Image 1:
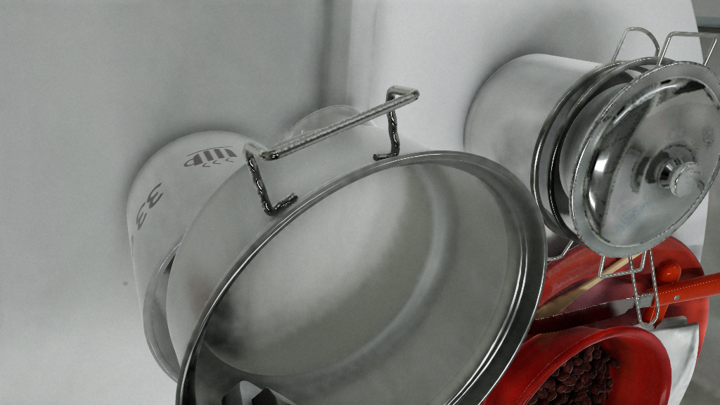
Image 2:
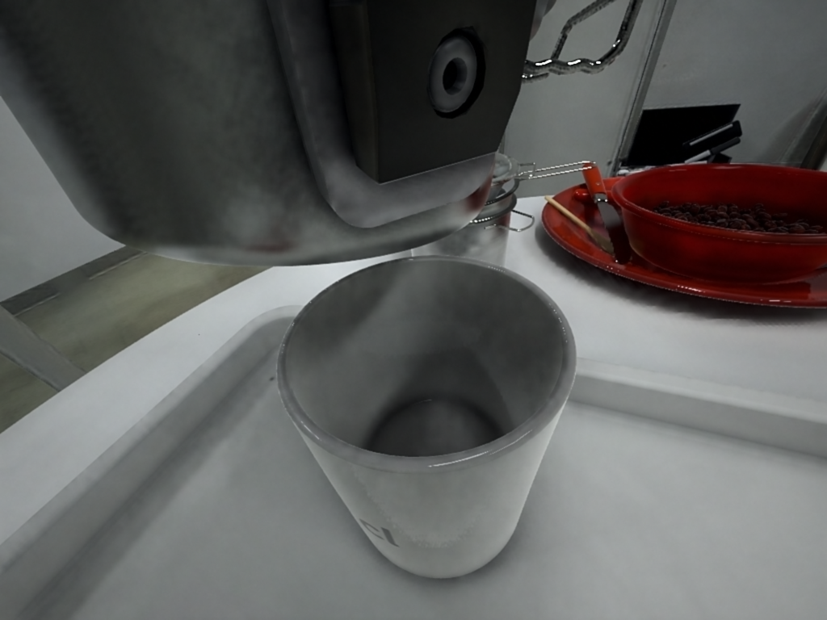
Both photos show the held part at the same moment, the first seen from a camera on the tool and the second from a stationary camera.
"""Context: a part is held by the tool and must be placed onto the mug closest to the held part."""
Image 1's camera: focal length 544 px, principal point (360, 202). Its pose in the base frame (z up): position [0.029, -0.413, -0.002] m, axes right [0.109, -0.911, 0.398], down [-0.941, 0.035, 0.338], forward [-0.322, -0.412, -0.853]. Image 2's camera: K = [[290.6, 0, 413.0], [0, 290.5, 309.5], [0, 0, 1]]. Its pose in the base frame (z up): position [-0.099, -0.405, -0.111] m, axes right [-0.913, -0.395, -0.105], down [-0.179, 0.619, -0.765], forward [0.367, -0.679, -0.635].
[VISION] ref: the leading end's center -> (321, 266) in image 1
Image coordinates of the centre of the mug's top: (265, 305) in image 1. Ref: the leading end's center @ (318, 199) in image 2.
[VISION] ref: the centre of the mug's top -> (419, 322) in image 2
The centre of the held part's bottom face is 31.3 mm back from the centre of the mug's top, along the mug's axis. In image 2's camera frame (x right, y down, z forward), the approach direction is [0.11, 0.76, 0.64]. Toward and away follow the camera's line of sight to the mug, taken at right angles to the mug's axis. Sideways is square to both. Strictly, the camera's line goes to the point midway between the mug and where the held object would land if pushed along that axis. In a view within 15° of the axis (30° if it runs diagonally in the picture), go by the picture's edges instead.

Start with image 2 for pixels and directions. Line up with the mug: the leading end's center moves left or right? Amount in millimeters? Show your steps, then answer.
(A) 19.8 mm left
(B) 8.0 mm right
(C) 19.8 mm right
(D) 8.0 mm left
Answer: Leading end at (318, 199), mug at (419, 322)
Gap along the axis ≈ 31.3 mm
Pushed straight on, it lands at (347, 291)
Its miss has a component of 63.4 px left
Scale that way ≈ 3.21 px/mm
Offset = 63.4 / 3.21 = 19.8 mm
Answer: C
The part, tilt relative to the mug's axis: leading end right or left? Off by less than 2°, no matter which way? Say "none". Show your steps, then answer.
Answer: Leading end at (318, 199)
10 mm back along its center line: (312, 158)
If it were straight, that would be at (305, 158)
The difference has a component of 6.4 px right
At about 4.07 px/mm, that's 6.4 / 4.07 = 1.6 mm
Its tail end leans asin(1.6 / 10) = 9° that way, so its leading end points left
Answer: Left
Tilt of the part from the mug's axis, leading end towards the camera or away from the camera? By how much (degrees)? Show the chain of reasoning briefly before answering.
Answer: Leading end at (318, 199)
10 mm back along its center line: (312, 158)
If it were straight, that would be at (305, 158)
The difference has a component of 0.3 px away from the camera
At about 0.84 px/mm, that's 0.3 / 0.84 = 0.4 mm
Its tail end leans asin(0.4 / 10) = 2° that way, so its leading end points towards the camera
Answer: 2° towards
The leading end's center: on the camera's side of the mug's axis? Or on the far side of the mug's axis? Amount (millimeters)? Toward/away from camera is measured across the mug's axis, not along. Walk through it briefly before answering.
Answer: Image 2: leading end at (318, 199), mug at (419, 322)
Image 1: leading end at (321, 266), mug at (265, 305)
Let g be the gap along the axis, d the offset away from image 2's camera, and s the offset to the right in image 2
s ≈ -19.7 mm
In image 2 it looks 36.6 mm out along the axis: 0.74 g + 0.66 d + 0.11 s = 36.6
In image 1 it looks 19.2 mm across the axis (right is positive): 0.98 d + 0.19 s = 19.2
Solving: g = 31.5 mm, d = 23.4 mm
Answer: 23.4 mm to the far side
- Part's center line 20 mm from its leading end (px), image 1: (355, 306)
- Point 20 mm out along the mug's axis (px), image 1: (280, 337)
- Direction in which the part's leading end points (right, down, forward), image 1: [-0.50, -0.43, 0.76]
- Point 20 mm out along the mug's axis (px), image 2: (411, 261)
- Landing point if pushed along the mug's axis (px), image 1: (290, 226)
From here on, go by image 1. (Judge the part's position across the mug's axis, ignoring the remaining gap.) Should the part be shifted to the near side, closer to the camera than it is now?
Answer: No
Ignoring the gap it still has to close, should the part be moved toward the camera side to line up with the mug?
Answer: No
